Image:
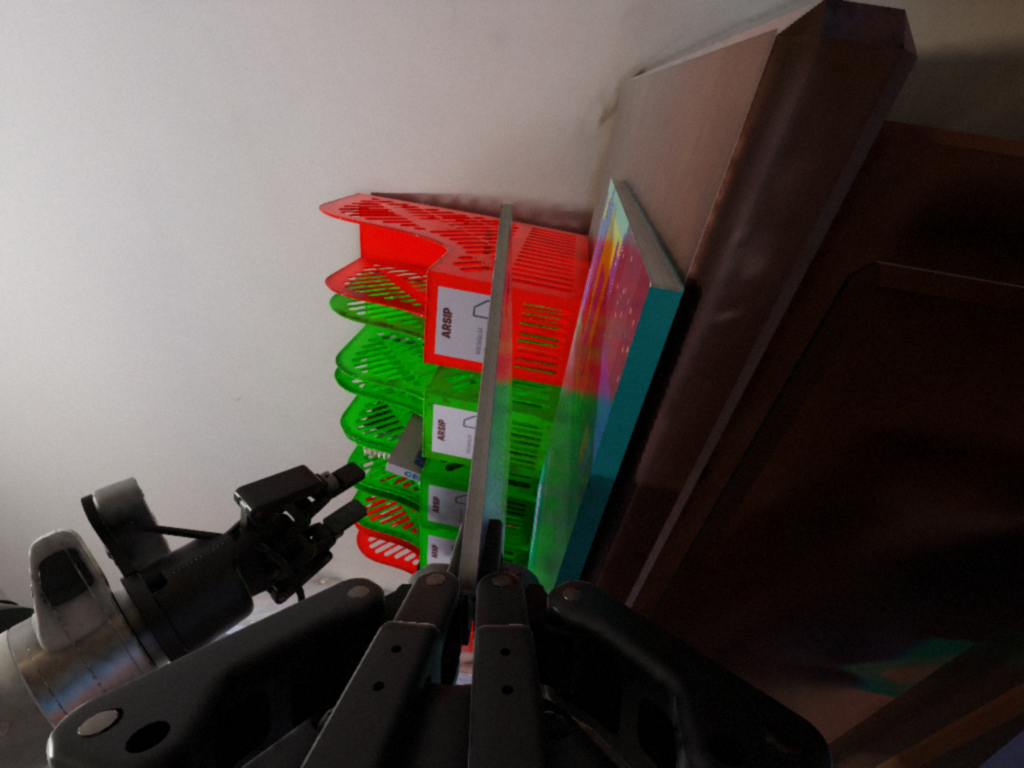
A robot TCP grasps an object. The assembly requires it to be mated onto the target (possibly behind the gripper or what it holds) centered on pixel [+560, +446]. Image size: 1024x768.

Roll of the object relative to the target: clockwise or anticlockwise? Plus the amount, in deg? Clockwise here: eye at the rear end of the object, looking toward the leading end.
clockwise, 24 degrees
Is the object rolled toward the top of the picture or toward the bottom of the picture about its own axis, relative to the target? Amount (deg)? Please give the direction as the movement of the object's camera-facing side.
down, 24 degrees
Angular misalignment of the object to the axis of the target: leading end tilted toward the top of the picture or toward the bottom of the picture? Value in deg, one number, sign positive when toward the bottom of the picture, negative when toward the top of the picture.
-8
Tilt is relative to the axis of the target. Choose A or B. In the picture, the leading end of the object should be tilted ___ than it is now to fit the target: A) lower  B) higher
A
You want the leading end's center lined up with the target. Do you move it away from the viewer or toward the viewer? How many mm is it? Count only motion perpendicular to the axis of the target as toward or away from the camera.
Unclear from this view: somewhere between 1 mm toward and 25 mm away. A closer look or another angle would help.
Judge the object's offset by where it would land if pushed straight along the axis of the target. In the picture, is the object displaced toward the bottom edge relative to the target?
Yes
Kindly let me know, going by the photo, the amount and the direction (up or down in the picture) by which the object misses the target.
Down, 13 mm
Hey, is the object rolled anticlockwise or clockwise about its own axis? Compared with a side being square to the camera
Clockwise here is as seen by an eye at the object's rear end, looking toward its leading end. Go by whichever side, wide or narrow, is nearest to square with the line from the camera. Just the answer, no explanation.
anticlockwise
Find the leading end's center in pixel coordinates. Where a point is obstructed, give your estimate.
(503,458)
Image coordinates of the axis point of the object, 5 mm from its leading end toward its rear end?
(495,458)
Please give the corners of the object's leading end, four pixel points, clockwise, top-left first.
(512,201), (512,418), (497,642), (476,592)
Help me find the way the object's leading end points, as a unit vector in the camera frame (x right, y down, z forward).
[1.00, 0.05, -0.03]
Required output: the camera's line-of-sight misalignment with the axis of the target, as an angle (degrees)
85 degrees
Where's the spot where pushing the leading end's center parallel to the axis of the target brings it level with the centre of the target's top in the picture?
(557,469)
